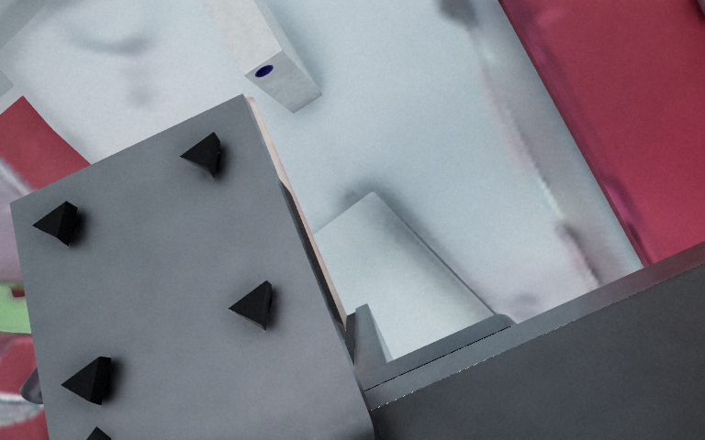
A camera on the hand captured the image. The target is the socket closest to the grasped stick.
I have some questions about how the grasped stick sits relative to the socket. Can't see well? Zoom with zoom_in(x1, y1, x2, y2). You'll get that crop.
zoom_in(170, 30, 300, 160)
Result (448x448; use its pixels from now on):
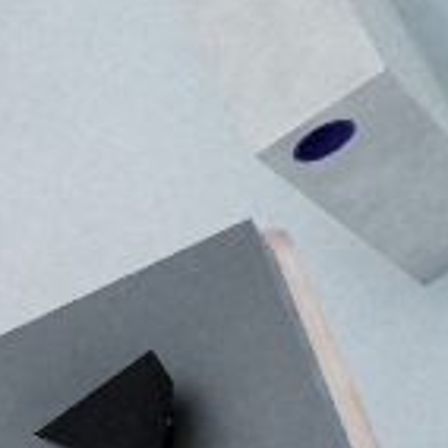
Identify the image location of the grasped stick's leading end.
x=266, y=238
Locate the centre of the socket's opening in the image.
x=324, y=141
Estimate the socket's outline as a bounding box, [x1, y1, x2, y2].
[297, 122, 350, 159]
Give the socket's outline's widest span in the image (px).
59
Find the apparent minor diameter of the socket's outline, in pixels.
26
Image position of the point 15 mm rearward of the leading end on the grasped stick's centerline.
x=325, y=378
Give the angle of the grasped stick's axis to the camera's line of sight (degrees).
62
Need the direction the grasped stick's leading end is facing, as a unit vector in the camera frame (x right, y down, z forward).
[-0.40, -0.89, 0.21]
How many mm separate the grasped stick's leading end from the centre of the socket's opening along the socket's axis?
6.5 mm
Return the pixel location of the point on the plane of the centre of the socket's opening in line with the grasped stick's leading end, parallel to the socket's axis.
x=233, y=179
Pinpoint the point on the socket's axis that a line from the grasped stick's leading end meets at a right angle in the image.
x=357, y=199
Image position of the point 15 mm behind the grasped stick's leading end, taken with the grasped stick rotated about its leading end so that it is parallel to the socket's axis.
x=343, y=376
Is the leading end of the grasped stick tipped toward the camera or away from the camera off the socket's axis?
Away
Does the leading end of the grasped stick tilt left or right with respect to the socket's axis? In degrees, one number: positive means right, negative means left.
5
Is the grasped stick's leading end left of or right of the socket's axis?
Left
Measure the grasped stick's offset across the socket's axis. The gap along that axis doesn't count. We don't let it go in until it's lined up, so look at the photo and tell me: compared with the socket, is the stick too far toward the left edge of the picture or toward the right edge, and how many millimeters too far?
Toward the left edge, 9.2 mm
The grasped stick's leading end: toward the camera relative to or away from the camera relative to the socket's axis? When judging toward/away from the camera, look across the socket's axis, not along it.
Toward
